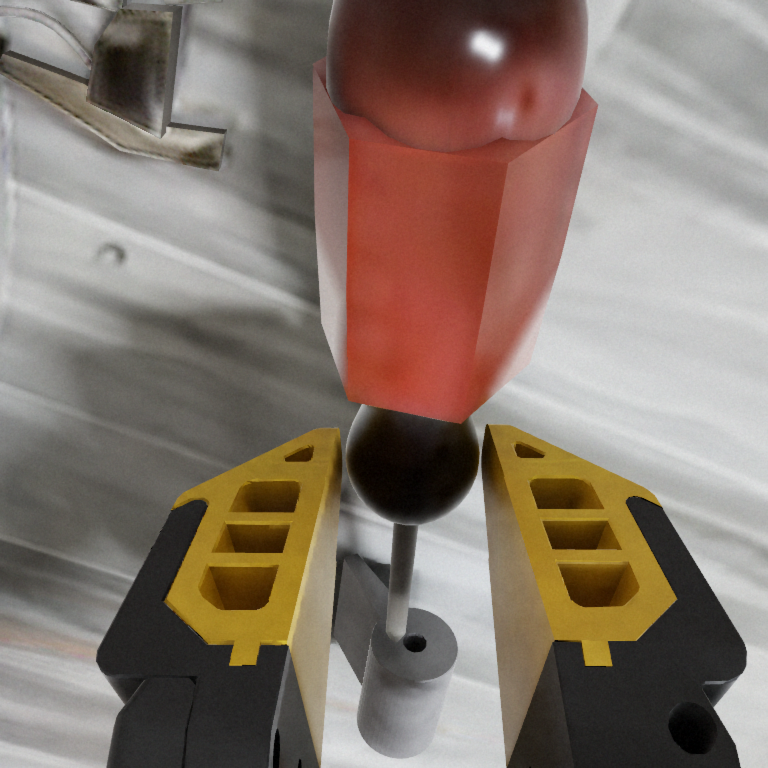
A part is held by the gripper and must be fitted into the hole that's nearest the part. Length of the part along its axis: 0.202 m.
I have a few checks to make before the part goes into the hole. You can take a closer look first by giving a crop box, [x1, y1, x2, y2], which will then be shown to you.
[340, 560, 440, 660]
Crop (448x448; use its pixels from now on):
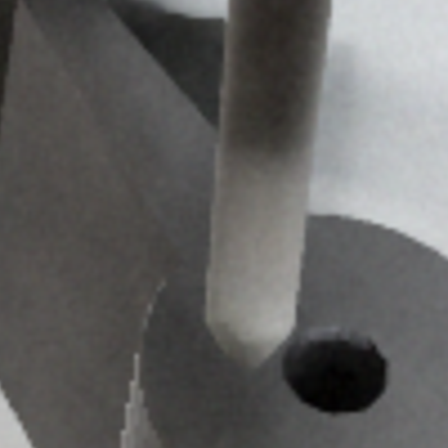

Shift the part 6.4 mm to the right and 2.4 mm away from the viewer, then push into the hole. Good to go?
Not yet. Swing the part's rear end 15.6 deg away from the viewer, pivoting on its leading end. Then make that move, and guide it straight in.

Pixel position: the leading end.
(246, 348)

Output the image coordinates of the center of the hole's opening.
(335, 369)

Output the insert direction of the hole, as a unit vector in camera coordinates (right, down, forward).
[-0.13, 0.82, 0.56]

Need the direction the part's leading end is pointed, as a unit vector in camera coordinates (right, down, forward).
[-0.04, 0.66, 0.75]

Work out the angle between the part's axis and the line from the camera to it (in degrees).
23.0

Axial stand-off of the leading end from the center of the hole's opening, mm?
2.9 mm

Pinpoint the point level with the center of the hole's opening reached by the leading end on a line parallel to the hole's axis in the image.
(240, 373)

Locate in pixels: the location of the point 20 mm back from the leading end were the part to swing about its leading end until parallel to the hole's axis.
(286, 156)

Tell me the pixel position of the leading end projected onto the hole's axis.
(341, 343)
